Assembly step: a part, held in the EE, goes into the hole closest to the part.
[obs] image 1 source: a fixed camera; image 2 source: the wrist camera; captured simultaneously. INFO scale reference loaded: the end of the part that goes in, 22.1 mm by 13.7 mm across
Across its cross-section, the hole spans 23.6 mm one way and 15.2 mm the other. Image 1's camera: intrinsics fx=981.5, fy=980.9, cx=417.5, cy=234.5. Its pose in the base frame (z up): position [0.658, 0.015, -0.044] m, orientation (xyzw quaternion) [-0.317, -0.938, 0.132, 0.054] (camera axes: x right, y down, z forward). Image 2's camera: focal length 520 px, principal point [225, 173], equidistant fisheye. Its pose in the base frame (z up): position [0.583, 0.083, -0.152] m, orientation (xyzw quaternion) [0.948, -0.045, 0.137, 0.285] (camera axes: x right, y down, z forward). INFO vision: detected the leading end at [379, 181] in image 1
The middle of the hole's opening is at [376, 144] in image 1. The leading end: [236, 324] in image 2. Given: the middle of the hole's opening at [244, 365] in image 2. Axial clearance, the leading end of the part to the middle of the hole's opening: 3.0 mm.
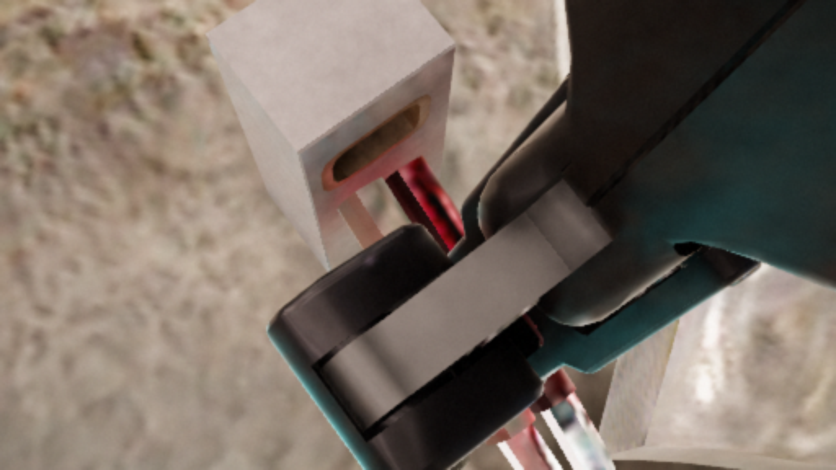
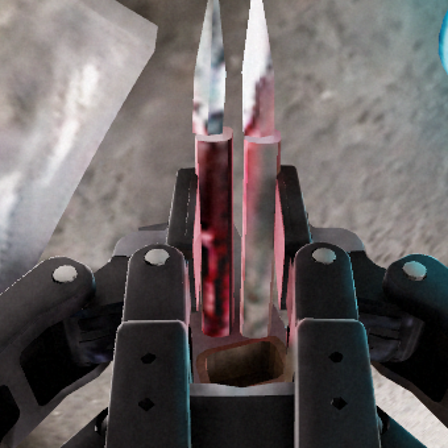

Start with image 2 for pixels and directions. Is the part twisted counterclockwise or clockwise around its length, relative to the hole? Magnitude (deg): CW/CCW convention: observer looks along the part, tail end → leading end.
Clockwise, 18 degrees
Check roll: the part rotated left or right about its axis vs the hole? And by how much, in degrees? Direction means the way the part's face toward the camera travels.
Left, 18 degrees
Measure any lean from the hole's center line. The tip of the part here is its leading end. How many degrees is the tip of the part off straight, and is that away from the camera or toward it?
12°, toward the camera
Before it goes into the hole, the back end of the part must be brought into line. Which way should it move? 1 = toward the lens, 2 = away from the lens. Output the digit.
1
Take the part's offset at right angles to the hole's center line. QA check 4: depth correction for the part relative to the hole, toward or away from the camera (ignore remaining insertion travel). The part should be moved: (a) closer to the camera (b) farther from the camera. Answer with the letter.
a
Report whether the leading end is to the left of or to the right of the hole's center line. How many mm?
Left, 3 mm
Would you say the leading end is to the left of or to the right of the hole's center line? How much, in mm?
Left, 3 mm
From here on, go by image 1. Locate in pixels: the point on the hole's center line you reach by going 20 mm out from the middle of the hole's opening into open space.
[433, 214]
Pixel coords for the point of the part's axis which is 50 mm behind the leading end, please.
[498, 366]
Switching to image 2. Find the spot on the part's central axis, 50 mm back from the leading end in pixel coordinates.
[238, 181]
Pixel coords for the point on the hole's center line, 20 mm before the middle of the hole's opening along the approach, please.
[246, 324]
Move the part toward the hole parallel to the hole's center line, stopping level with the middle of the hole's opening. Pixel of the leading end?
[236, 330]
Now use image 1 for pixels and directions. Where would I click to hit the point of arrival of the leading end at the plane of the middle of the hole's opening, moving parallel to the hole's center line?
[371, 171]
